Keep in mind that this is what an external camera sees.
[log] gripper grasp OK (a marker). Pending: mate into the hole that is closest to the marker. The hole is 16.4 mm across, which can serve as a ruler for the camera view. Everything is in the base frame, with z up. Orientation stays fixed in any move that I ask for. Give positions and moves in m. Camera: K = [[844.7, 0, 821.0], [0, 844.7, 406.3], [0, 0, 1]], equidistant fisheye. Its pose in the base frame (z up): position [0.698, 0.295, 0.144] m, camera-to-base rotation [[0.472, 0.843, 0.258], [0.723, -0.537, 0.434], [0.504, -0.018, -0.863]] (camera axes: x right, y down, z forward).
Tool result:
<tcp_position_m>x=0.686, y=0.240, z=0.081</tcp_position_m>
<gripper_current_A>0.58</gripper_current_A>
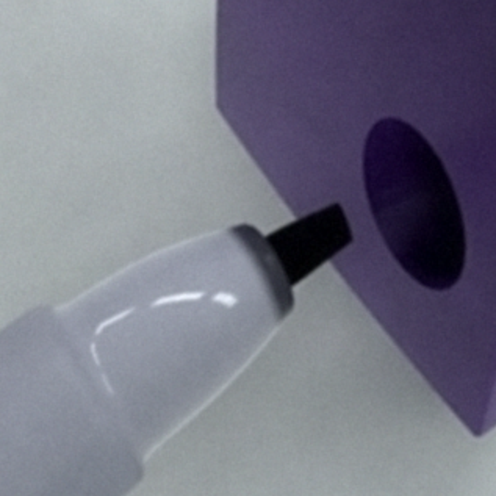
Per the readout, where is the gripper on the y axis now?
0.240

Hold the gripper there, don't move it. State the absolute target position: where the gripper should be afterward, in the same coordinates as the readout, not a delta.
x=0.686, y=0.240, z=0.081

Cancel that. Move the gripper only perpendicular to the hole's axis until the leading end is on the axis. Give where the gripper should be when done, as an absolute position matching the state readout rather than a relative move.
x=0.688, y=0.241, z=0.083
